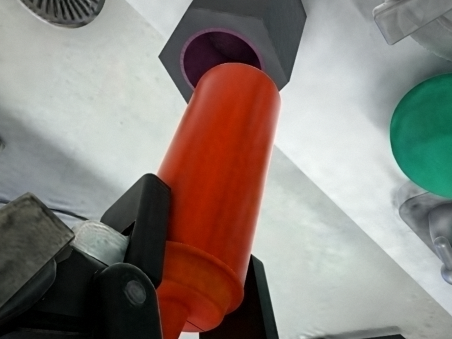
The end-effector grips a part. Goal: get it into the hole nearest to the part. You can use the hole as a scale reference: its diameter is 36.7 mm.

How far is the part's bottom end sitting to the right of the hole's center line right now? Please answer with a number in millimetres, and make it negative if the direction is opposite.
11.5
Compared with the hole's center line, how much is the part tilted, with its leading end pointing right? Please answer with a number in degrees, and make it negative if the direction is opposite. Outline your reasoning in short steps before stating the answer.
Leading end at [237, 101]
50 mm back along its center line: [208, 190]
If it were straight, that would be at [202, 193]
The difference has a component of 4.5 px right
At about 3.11 px/mm, that's 4.5 / 3.11 = 1.4 mm
Its tail end leans asin(1.4 / 50) = 2° that way, so its leading end points left
So: -2
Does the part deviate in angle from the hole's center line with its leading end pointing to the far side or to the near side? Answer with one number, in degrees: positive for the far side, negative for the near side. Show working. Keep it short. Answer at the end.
Leading end at [237, 101]
50 mm back along its center line: [208, 190]
If it were straight, that would be at [202, 193]
The difference has a component of 5.6 px to the near side
At about 1.94 px/mm, that's 5.6 / 1.94 = 2.9 mm
Its tail end leans asin(2.9 / 50) = 3° that way, so its leading end points to the far side
So: 3
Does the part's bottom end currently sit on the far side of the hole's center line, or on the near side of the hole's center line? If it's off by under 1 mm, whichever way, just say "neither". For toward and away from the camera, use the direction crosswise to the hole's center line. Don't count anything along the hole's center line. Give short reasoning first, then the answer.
Leading end at [237, 101], hole at [221, 69]
Gap along the axis ≈ 27.8 mm
Pushed straight in, it lands at [252, 63]
Its miss has a component of 17.8 px to the near side
Scale that way ≈ 1.91 px/mm
Offset = 17.8 / 1.91 = 9.3 mm
So: near side
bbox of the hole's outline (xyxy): [183, 31, 261, 102]
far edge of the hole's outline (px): [210, 98]
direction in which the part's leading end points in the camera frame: [0.22, -0.70, 0.68]
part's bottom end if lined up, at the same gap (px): [204, 106]
